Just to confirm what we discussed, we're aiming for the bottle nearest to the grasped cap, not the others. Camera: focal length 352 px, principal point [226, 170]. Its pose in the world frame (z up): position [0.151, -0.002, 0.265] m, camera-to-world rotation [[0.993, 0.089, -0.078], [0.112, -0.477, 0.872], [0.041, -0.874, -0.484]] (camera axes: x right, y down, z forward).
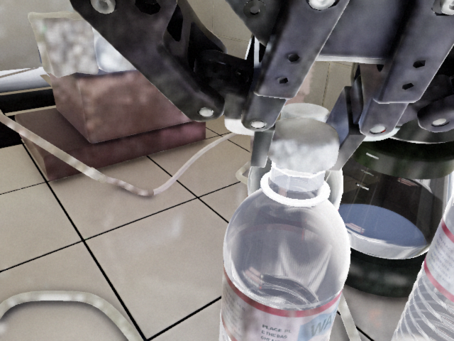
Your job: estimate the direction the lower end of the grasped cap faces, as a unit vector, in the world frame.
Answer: [-0.01, 0.06, -1.00]
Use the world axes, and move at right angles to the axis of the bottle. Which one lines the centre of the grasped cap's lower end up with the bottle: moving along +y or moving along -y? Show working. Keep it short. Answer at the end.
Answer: Move right ≈ -0.4 mm, along [0.99, -0.13, 0.00]
Move to the far side ≈ 3.7 mm, along [0.13, 0.99, 0.00]
y: -0.4 × -0.13 + 3.7 × 0.99 = 3.7 mm
Answer: +y
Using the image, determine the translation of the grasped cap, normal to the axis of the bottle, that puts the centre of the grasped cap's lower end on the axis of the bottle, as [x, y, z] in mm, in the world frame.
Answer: [0.1, 3.8, 0.0]
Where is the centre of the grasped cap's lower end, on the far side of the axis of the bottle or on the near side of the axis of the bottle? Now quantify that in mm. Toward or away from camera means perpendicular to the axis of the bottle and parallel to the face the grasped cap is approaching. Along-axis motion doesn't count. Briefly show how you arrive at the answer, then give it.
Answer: Lower end at [300, 154], bottle at [298, 164]
Gap along the axis ≈ 6.9 mm
Pushed straight on, it lands at [298, 168]
Its miss has a component of 3.9 px to the near side
Scale that way ≈ 1.03 px/mm
Offset = 3.9 / 1.03 = 3.8 mm
Answer: Near side, 3.8 mm
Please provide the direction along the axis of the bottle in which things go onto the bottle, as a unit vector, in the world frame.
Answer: [0.00, 0.00, -1.00]
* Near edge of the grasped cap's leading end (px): [297, 172]
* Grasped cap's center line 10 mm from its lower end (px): [304, 133]
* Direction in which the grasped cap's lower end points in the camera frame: [-0.04, 0.84, 0.54]
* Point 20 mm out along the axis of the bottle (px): [304, 122]
